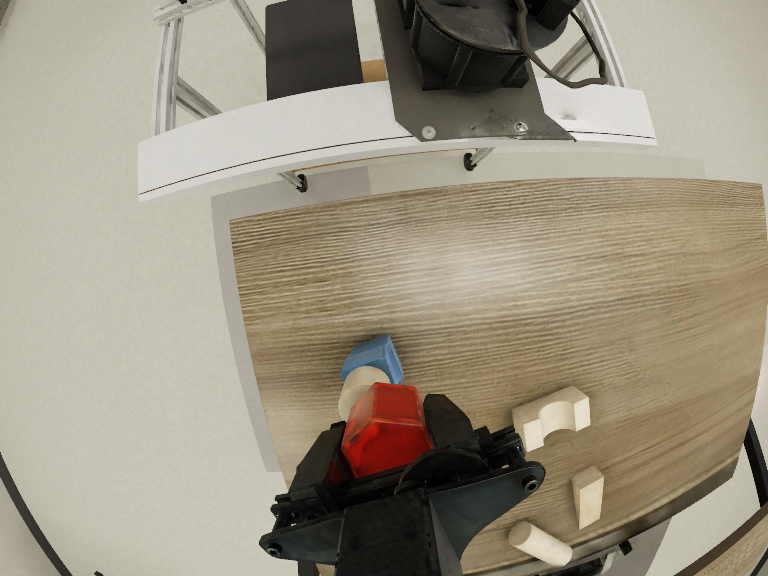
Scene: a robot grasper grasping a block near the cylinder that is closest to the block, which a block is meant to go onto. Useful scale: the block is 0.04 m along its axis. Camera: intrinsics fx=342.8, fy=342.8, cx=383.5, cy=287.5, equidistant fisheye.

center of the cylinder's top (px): [364, 409]
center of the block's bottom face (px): [389, 413]
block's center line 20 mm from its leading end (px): [389, 432]
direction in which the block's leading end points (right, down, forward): [0.01, -0.11, 0.99]
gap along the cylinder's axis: 0.7 mm
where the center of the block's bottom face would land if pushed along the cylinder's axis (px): [389, 413]
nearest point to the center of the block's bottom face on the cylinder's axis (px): [364, 409]
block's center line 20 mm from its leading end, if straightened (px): [389, 432]
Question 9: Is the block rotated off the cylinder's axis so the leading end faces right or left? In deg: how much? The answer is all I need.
0.2° right
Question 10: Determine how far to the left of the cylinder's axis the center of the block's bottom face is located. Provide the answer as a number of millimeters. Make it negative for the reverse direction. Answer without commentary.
-12.8
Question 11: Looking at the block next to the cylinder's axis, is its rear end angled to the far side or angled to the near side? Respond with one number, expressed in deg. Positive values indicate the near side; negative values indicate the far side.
-0.5
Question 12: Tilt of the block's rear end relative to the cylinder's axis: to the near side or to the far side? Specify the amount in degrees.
0.5° to the far side
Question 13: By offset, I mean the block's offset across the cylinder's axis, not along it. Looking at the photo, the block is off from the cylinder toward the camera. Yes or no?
No
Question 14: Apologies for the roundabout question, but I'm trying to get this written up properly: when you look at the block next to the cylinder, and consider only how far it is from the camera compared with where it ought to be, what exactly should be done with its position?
Move it closer to the camera
